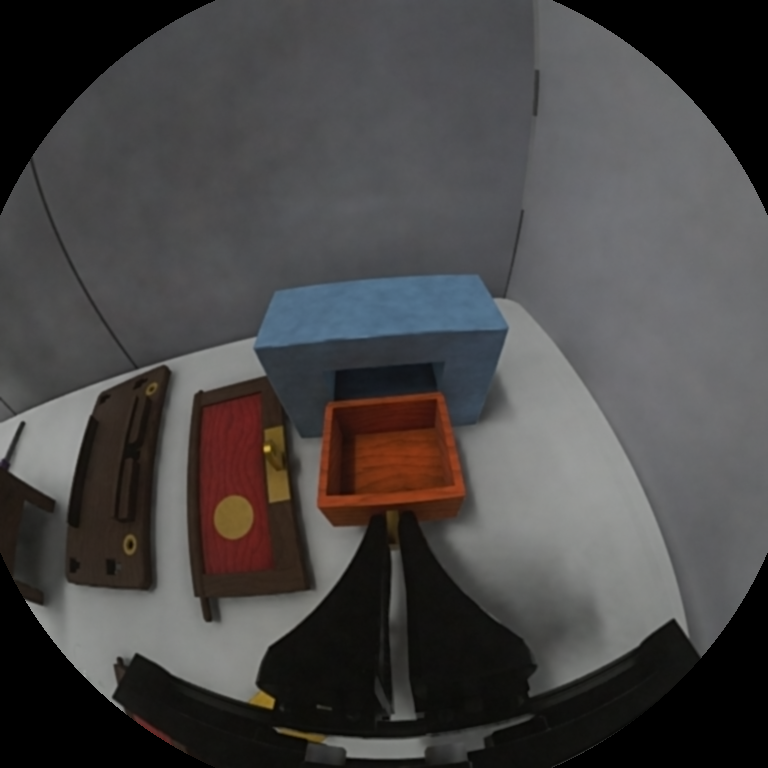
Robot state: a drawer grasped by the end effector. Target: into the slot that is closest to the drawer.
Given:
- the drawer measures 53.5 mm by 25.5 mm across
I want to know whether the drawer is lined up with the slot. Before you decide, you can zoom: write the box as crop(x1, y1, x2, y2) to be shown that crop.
crop(250, 270, 590, 610)
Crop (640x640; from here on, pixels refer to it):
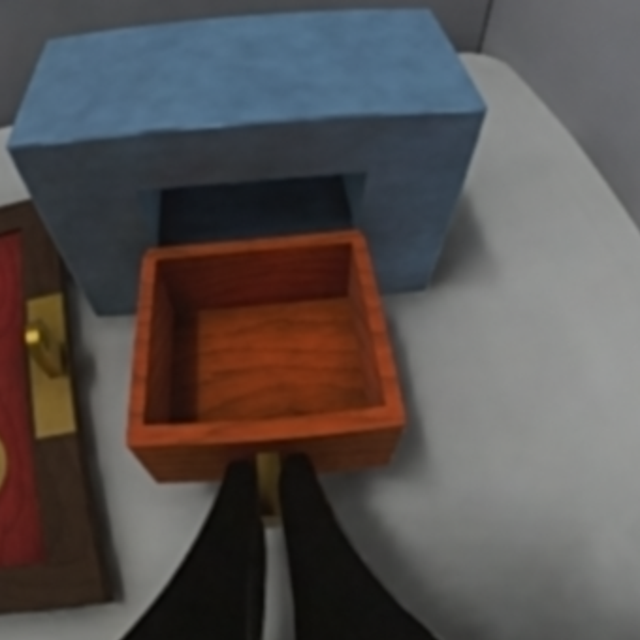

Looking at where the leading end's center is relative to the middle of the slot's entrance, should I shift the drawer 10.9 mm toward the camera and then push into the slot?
Not yet. Tilt the drawer's tail end 5° away from the camera, pivoting on its leading end. Then make that move, and guide it straight in.

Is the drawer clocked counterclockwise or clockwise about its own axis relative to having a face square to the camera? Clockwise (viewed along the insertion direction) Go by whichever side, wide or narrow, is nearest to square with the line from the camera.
counterclockwise
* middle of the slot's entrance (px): (254, 217)
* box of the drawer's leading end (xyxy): [146, 228, 360, 305]
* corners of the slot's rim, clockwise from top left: (135, 190), (367, 171), (356, 240), (156, 256)
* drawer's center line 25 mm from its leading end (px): (262, 354)
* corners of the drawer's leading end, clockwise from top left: (146, 247), (360, 228), (354, 288), (166, 305)
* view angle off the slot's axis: 51°
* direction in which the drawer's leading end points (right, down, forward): [-0.05, -0.71, 0.70]
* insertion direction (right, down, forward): [-0.06, -0.77, 0.64]
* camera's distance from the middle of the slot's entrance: 13.7 cm
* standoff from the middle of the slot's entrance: 8.6 mm
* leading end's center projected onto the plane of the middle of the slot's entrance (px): (254, 243)
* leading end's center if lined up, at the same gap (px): (256, 244)
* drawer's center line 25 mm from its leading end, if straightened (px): (263, 358)
